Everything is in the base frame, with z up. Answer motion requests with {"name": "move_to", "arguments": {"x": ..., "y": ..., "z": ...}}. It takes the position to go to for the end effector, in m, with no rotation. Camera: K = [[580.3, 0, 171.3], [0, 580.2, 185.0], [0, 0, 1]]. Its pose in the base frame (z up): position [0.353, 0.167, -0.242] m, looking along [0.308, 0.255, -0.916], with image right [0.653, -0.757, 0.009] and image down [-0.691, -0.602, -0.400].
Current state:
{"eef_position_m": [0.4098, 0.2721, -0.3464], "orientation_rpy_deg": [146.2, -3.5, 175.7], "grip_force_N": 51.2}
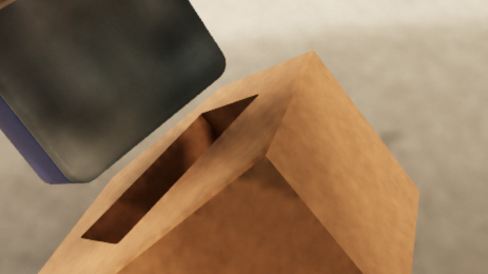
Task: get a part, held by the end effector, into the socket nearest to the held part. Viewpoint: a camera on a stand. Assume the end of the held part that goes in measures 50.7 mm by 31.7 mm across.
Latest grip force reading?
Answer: 51.2 N

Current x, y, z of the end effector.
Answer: [0.4098, 0.2721, -0.3464]

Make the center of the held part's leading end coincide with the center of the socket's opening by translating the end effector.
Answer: {"name": "move_to", "arguments": {"x": 0.4076, "y": 0.2606, "z": -0.3499}}
